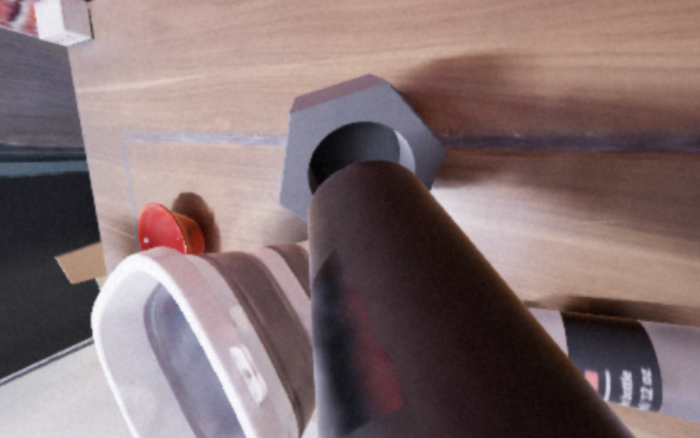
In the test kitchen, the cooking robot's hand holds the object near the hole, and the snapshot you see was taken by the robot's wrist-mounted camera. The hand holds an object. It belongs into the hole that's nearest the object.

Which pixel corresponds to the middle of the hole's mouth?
(362, 176)

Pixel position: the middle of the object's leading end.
(366, 209)

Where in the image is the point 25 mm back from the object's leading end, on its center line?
(378, 238)

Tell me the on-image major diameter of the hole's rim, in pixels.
108

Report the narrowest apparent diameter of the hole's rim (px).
98

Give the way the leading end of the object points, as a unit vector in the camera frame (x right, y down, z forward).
[-0.24, -0.63, 0.74]

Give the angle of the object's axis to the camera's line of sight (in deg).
43

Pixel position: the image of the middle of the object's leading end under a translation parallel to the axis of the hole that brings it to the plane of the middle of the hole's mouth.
(358, 184)

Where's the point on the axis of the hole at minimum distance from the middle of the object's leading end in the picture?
(371, 200)

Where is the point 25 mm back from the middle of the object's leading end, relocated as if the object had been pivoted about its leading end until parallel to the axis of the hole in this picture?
(374, 233)

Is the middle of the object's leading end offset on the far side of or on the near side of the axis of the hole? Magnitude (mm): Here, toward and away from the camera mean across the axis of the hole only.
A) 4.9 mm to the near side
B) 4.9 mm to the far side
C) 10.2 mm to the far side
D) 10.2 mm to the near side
B

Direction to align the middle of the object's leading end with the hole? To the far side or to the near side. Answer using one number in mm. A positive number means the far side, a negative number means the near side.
-4.9

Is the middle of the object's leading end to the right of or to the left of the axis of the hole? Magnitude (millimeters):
4.9 mm left

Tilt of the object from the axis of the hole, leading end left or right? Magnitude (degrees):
2° left

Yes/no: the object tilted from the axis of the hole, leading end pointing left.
Yes

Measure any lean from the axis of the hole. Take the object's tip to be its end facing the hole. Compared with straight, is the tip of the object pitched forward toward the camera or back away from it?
The tip is pitched forward toward the camera.

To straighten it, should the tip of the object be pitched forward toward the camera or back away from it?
The tip should be pitched back away from the camera.
